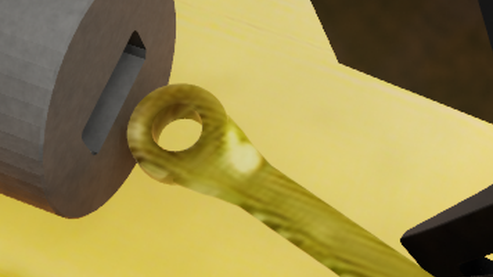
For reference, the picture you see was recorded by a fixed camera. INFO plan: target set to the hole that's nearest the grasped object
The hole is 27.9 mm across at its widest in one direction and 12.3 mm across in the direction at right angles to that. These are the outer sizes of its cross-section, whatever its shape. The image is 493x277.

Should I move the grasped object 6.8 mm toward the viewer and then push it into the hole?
No. Swing the grasped object's rear end 13.5° toward the top of the picture and 5.2° away from the viewer, pivoting on its leading end. Then make that move, and guide it straight in.
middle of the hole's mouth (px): [115, 93]
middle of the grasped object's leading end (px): [141, 108]
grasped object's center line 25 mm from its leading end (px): [226, 166]
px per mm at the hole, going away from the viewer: 1.9
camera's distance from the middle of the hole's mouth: 24.9 cm
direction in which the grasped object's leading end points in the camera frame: [-0.79, -0.54, 0.28]
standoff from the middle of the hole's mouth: 4.1 mm
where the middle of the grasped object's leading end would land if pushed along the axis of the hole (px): [125, 102]
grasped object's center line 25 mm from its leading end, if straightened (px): [241, 143]
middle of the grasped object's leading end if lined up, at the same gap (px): [131, 99]
